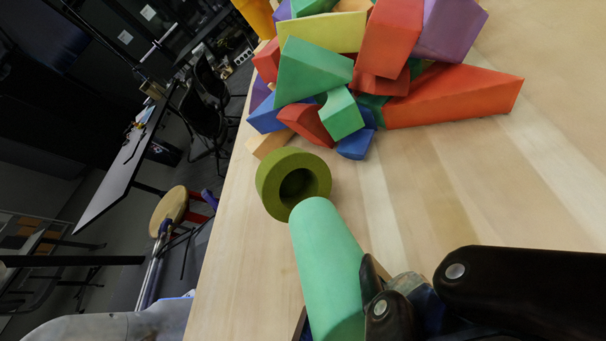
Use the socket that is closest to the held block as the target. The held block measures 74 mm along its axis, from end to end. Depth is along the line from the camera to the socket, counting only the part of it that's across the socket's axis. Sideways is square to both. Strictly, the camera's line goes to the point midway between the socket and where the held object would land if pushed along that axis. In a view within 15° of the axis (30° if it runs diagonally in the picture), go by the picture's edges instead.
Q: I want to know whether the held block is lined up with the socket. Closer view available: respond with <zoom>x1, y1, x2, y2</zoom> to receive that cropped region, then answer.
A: <zoom>130, 71, 400, 341</zoom>
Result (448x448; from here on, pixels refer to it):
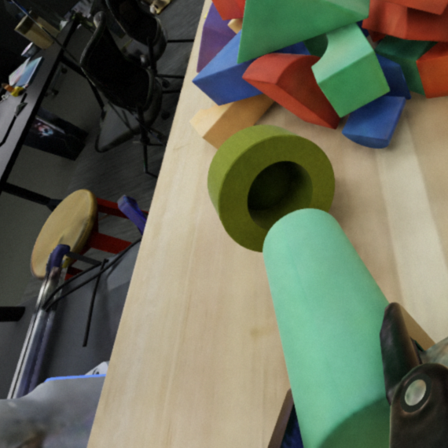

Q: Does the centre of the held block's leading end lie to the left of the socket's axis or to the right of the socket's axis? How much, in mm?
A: left, 8.4 mm

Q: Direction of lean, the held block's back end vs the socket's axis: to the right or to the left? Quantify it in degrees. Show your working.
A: Leading end at (302, 244)
50 mm back along its center line: (345, 349)
If it were straight, that would be at (376, 329)
The difference has a component of 36.2 px to the left
At about 3.44 px/mm, that's 36.2 / 3.44 = 10.5 mm
Its back end leans asin(10.5 / 50) = 12° that way, so its leading end points to the right
Answer: left, 12°

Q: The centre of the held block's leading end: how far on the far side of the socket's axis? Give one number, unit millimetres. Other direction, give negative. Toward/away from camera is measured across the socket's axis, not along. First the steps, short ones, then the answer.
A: Leading end at (302, 244), socket at (281, 196)
Gap along the axis ≈ 36.7 mm
Pushed straight in, it lands at (272, 210)
Its miss has a component of 3.5 px further from the camera
Scale that way ≈ 1.56 px/mm
Offset = 3.5 / 1.56 = 2.2 mm
Answer: 2.2
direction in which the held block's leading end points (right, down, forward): [-0.21, -0.39, 0.90]
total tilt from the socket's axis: 12°
